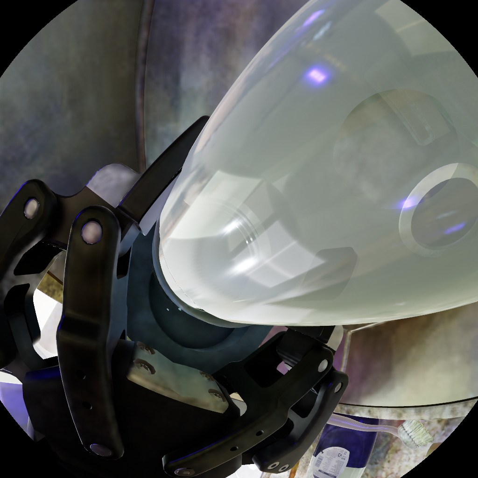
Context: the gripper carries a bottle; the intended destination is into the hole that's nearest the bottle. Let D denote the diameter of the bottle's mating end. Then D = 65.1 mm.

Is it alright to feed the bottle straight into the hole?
No. Tilt the bottle's back end 2.5 deg left and 5.3 deg up in the image, pivoting on its leading end. Shift the bottle 3.5 mm right and 17.6 mm down in the image. Then guide it straight in.
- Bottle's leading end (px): (206, 261)
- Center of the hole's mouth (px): (207, 293)
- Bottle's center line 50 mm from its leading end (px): (261, 231)
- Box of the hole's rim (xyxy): [148, 239, 256, 351]
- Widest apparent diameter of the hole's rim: 115 px
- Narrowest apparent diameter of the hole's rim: 105 px
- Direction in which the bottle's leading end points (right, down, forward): [-0.53, 0.30, 0.79]
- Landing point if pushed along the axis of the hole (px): (203, 263)
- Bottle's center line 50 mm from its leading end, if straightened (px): (256, 219)
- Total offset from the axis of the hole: 17.9 mm
